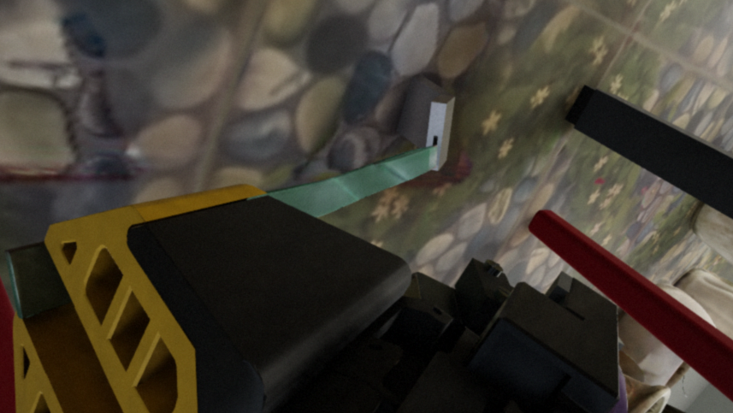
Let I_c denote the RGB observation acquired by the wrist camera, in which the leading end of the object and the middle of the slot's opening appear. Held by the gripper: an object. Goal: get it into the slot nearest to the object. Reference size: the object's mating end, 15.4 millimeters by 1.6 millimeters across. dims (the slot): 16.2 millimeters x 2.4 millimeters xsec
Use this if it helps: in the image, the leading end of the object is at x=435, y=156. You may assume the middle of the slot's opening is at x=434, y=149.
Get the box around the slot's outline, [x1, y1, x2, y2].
[431, 137, 437, 161]
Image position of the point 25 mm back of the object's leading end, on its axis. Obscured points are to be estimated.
x=424, y=160
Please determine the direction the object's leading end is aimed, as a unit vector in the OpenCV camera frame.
[0.40, -0.16, 0.90]
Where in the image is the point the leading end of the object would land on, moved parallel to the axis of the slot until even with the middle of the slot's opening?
x=436, y=156
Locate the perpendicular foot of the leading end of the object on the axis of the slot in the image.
x=433, y=150
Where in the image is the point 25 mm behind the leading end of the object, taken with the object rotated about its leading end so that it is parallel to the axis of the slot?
x=427, y=165
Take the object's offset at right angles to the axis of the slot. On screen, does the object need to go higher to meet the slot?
Yes
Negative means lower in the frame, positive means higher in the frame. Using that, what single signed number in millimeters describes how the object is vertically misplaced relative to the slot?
-4.0 mm
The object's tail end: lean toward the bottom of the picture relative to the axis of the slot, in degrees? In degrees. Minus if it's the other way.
-8
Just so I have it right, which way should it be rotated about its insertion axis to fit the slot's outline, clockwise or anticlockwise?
Clockwise
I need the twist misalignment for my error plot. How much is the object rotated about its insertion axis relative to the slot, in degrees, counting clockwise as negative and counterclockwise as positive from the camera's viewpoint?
6°
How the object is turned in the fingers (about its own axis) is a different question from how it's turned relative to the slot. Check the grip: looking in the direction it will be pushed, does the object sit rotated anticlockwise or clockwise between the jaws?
It sits rotated anticlockwise between the jaws.
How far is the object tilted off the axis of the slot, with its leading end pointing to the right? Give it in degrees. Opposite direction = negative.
5
